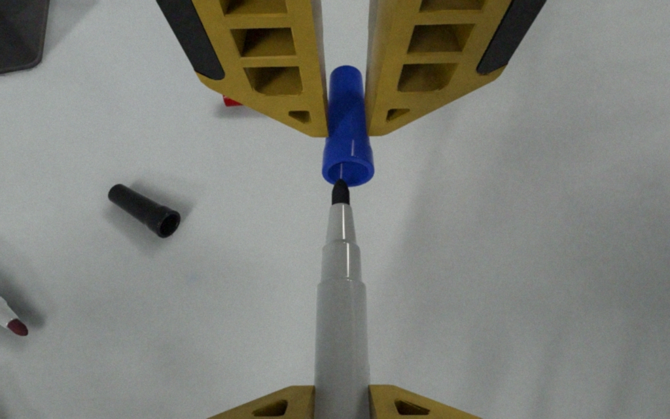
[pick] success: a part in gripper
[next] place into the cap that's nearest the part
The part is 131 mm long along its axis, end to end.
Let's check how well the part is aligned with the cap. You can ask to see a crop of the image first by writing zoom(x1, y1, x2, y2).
zoom(260, 130, 430, 300)
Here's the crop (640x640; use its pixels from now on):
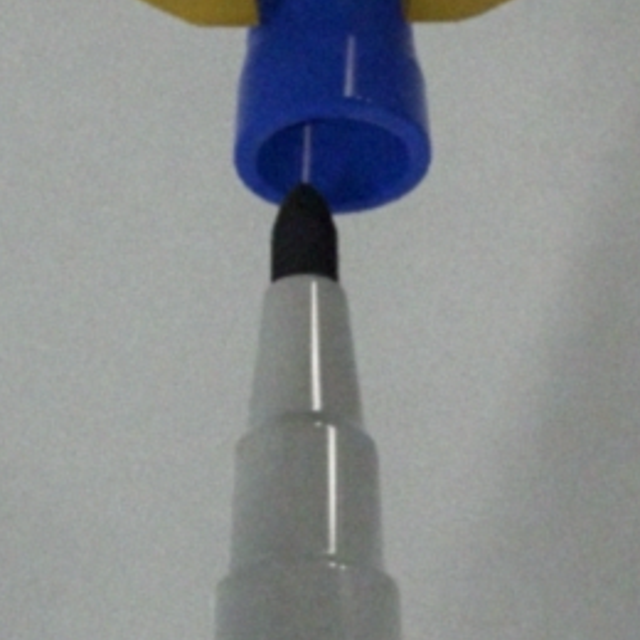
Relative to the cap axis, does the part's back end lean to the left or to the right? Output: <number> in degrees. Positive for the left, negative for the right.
0
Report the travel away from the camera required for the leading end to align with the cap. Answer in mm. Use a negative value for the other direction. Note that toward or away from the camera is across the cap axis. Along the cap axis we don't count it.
0.3
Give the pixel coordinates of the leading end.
[304, 185]
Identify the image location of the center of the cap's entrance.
[332, 163]
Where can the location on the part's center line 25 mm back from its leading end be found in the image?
[306, 526]
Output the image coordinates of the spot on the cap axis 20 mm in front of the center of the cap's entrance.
[338, 424]
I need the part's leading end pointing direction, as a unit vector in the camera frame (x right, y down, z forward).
[0.00, -0.87, 0.49]
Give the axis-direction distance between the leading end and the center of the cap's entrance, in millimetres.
2.0 mm
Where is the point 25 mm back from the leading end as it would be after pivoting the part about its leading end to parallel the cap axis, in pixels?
[308, 526]
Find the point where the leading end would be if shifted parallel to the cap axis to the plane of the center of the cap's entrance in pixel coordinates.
[303, 161]
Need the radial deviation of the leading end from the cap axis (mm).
2.0 mm
